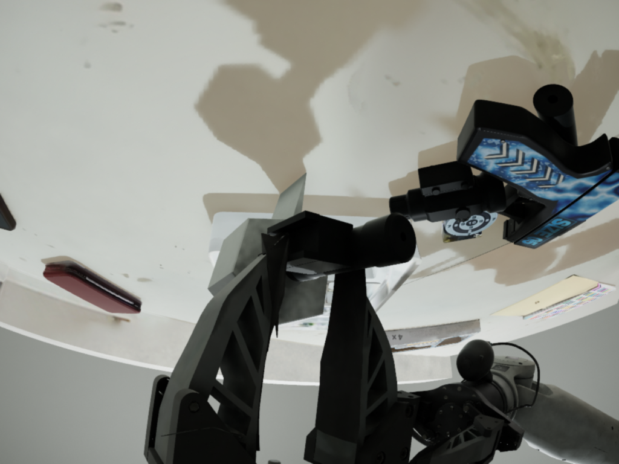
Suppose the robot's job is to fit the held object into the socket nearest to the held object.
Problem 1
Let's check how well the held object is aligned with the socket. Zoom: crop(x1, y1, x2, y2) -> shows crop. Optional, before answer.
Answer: crop(250, 160, 420, 330)
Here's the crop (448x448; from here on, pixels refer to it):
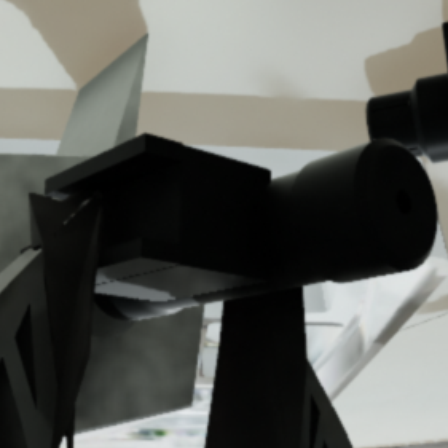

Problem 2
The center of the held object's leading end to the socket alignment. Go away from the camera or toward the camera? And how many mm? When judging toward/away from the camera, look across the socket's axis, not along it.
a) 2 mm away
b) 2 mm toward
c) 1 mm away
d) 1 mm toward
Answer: b

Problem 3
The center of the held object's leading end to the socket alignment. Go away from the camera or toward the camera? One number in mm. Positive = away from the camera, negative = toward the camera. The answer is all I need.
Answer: -2

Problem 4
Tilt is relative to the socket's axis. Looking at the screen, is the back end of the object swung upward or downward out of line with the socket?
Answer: downward

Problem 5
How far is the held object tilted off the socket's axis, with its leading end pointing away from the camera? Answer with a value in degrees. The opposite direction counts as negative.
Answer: 9

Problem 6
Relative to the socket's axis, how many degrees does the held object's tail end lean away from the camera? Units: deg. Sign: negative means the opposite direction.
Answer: -9

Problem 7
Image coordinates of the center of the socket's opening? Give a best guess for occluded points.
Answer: (96, 282)

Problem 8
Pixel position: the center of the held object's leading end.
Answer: (121, 274)

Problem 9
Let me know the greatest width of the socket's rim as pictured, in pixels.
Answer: 115

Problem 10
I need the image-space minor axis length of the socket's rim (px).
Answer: 86

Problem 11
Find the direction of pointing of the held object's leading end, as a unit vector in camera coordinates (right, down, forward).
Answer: [-0.59, 0.22, 0.78]

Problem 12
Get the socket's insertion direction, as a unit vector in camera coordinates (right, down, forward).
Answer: [-0.62, 0.39, 0.68]

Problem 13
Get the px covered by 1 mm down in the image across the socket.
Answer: 5.4

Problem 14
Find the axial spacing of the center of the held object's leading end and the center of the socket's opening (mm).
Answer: 4

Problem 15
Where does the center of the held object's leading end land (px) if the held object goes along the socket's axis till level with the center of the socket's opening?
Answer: (107, 281)
